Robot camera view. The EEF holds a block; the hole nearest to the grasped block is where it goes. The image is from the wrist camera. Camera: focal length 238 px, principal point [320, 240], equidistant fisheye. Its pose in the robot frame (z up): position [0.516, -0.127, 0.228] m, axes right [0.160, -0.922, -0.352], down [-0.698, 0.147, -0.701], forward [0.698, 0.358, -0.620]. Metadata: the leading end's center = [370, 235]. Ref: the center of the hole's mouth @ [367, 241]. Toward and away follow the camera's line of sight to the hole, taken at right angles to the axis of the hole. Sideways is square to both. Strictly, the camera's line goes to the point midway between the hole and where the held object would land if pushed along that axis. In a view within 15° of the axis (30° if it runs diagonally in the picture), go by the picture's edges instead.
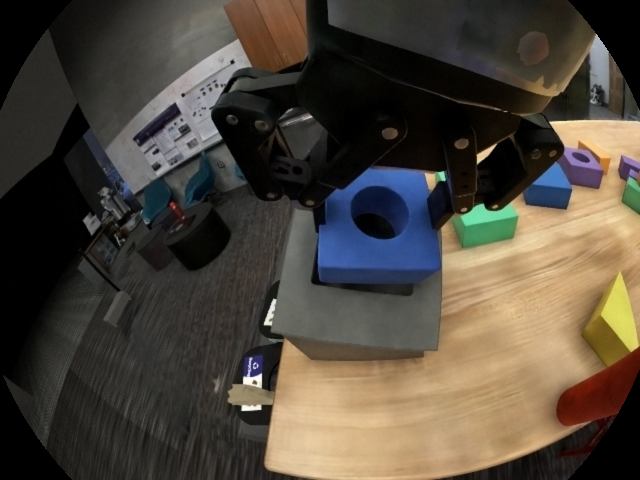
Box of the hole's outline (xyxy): [309, 193, 414, 297]
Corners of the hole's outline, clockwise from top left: [325, 193], [414, 205], [413, 297], [309, 284]
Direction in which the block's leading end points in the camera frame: [0.03, 0.39, 0.92]
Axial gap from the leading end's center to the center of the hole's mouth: 2 mm
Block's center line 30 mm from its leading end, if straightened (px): [377, 218]
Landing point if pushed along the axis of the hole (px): [370, 236]
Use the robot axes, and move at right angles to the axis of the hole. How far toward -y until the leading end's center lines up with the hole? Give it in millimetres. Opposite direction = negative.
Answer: -2
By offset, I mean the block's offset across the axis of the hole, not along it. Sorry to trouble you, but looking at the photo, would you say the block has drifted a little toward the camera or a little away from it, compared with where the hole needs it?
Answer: away
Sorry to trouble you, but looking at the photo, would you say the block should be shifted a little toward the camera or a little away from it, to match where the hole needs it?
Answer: toward
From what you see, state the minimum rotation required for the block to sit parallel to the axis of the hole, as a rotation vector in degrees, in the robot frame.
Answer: [0, -2, -1]
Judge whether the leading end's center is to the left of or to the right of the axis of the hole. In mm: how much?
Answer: 0 mm
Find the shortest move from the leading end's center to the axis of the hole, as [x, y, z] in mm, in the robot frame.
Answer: [-4.3, 2.1, -1.2]
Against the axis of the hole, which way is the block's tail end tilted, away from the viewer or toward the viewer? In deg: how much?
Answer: Away, 2°
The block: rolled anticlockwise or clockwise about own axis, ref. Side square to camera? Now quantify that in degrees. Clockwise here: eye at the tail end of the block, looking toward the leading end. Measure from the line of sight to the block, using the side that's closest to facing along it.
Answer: Anticlockwise, 22°
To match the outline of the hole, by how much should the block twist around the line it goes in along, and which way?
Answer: Clockwise, 6°.
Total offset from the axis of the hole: 5 mm
